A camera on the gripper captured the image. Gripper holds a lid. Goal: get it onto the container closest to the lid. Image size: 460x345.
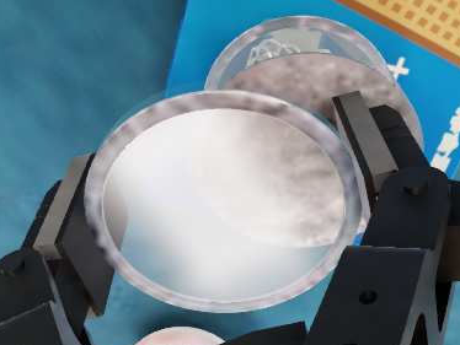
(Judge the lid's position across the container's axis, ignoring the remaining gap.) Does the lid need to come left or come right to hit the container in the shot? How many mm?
Right, 19.7 mm
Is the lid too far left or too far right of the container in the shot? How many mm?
Left, 19.7 mm
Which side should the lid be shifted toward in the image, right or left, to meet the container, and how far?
Right, 19.7 mm
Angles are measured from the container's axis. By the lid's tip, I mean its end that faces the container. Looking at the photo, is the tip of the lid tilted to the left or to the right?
To the left.
